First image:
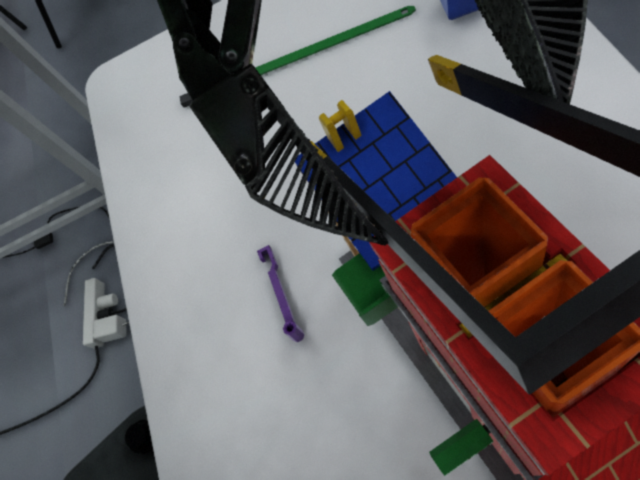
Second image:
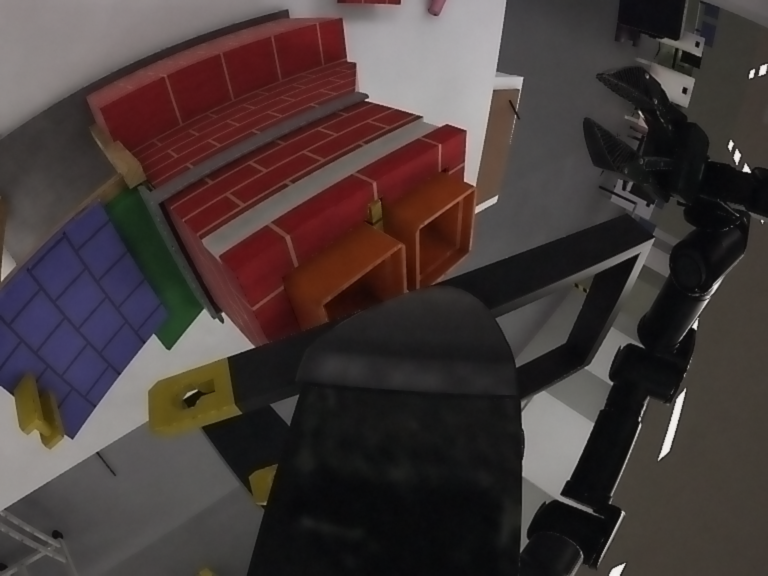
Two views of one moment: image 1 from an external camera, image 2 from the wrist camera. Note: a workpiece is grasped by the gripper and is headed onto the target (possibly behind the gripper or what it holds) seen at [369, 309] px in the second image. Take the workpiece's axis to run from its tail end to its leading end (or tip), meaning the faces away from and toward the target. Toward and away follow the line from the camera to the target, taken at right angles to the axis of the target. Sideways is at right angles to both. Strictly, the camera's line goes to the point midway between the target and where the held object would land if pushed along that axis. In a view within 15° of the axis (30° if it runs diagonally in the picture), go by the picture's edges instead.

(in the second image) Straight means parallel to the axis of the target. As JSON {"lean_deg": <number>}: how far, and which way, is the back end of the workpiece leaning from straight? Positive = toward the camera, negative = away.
{"lean_deg": 12.4}
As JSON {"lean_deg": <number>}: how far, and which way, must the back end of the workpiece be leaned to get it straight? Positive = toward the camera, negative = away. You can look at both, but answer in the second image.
{"lean_deg": -12.4}
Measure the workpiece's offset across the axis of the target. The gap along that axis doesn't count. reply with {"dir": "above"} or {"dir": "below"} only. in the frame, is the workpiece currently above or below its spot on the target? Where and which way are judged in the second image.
{"dir": "below"}
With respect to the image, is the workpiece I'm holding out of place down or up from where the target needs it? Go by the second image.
down
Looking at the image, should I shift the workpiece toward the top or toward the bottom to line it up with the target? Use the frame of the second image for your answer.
Shift it toward the top of the image.
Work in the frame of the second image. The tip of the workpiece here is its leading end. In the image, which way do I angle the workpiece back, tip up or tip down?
Tip down
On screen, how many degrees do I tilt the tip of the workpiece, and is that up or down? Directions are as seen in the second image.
21.1°, down
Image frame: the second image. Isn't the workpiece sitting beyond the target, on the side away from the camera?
No
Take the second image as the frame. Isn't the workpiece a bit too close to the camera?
Yes
